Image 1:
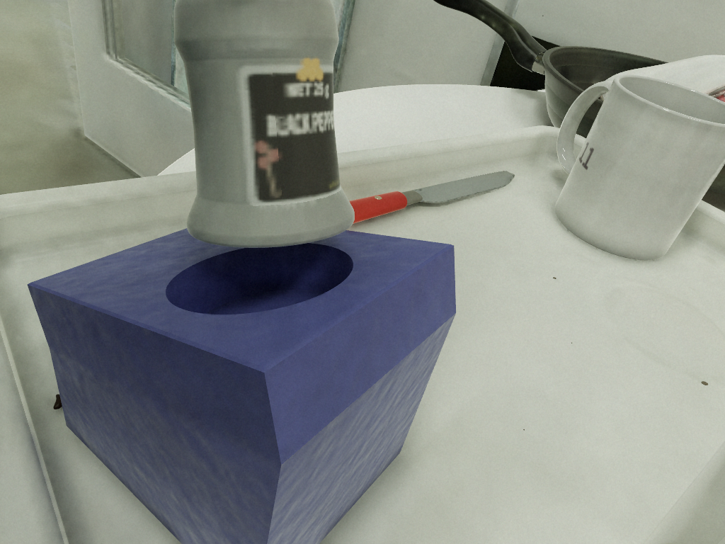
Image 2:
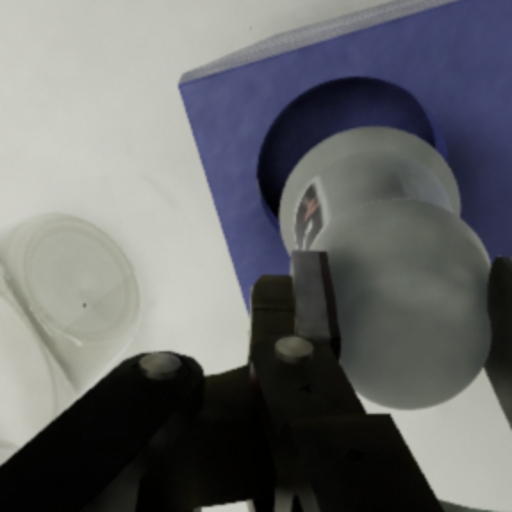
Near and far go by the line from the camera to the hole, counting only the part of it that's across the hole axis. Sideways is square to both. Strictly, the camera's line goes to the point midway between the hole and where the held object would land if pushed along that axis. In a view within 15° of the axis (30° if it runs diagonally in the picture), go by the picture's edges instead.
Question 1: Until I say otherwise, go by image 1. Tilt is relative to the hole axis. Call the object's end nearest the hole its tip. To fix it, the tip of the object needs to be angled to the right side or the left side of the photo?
It needs to be angled to the right side.
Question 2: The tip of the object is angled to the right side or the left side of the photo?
It is angled to the left side.
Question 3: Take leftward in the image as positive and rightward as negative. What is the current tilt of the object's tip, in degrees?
4°
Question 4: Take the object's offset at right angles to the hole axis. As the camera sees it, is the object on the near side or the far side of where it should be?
the far side
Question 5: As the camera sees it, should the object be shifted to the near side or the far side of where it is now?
the near side
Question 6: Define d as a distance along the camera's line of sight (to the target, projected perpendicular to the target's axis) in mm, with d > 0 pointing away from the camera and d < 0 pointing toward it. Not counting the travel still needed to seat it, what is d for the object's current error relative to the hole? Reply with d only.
6
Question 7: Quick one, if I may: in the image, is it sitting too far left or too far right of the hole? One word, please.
right
